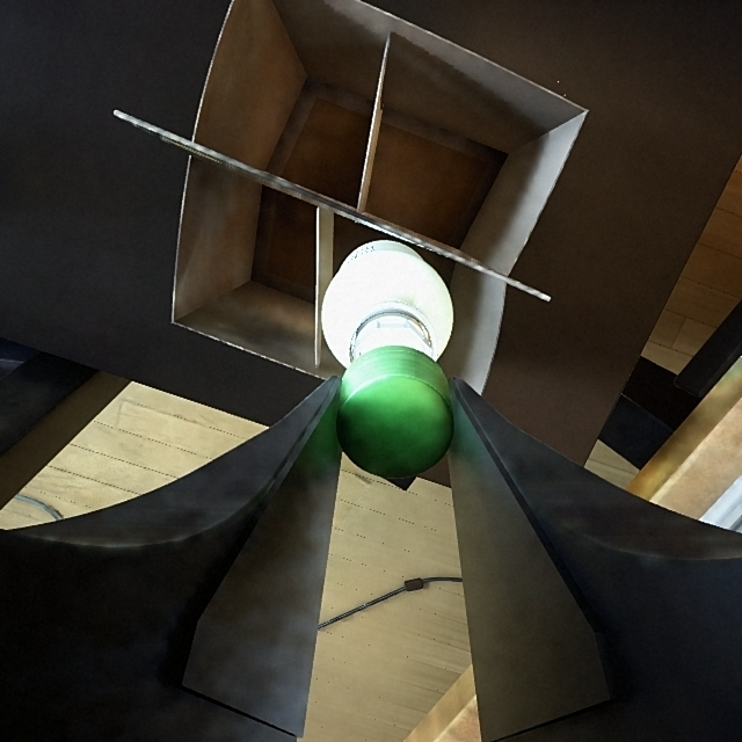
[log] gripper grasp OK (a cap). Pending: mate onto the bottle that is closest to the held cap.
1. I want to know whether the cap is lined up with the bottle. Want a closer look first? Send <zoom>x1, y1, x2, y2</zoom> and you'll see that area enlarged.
<zoom>280, 250, 510, 480</zoom>
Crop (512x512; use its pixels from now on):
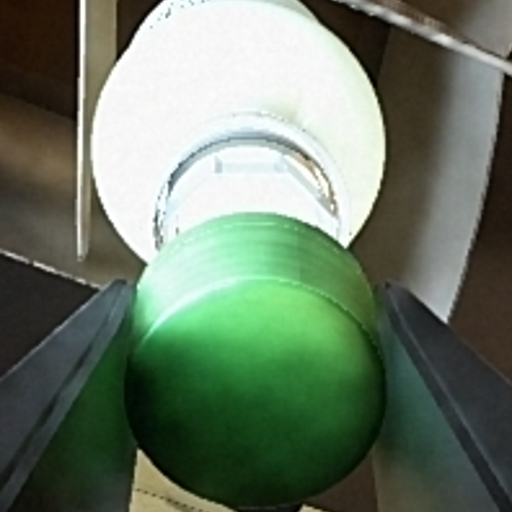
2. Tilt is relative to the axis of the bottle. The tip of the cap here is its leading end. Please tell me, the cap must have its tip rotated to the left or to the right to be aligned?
To the left.
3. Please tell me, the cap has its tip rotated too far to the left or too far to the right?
Too far to the right.
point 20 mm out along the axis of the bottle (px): (256, 311)
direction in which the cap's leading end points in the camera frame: [0.02, -0.39, 0.92]
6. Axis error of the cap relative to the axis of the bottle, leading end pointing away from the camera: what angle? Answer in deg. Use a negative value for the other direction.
-7
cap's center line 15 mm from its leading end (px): (255, 392)
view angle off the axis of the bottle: 15 degrees
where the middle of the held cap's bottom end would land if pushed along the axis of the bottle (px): (250, 299)
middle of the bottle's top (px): (250, 257)
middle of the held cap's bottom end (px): (253, 324)
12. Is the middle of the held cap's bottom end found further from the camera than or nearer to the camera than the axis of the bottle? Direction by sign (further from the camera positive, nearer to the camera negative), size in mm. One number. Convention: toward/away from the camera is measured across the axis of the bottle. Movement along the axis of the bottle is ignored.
+4.8
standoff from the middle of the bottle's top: 9.0 mm
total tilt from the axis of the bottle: 8 degrees
